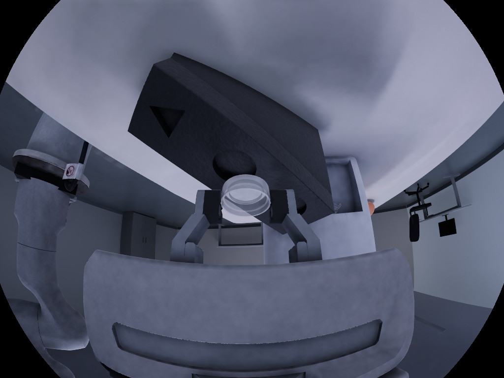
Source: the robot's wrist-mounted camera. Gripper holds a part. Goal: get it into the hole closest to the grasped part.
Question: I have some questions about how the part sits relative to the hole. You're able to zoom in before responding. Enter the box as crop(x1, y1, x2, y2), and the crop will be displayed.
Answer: crop(180, 80, 310, 210)
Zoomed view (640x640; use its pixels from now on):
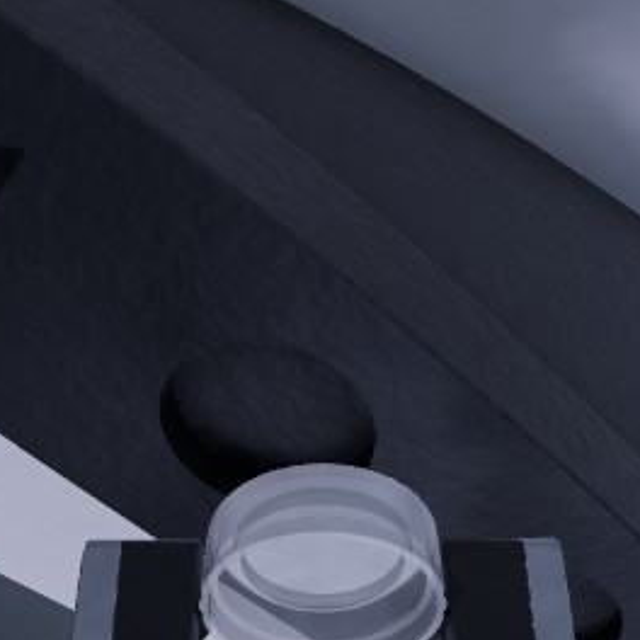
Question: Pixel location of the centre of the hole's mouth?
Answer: [265, 429]
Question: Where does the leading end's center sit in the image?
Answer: [322, 539]
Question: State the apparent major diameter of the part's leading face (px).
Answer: 228 px
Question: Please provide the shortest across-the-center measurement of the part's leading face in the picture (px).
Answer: 144 px
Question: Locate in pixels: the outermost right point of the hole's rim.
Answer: [371, 460]
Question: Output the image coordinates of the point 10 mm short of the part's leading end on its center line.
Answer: [322, 599]
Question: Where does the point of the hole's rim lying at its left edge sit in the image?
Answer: [159, 400]
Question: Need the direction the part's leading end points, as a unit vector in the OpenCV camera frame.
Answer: [-0.02, -0.77, 0.63]
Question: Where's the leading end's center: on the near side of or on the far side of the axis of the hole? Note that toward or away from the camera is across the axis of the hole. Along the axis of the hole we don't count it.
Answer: Far side
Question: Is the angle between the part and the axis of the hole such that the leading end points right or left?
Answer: Left
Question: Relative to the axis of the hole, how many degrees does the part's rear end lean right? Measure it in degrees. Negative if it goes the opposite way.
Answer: 10
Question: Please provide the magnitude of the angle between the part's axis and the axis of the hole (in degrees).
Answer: 11°
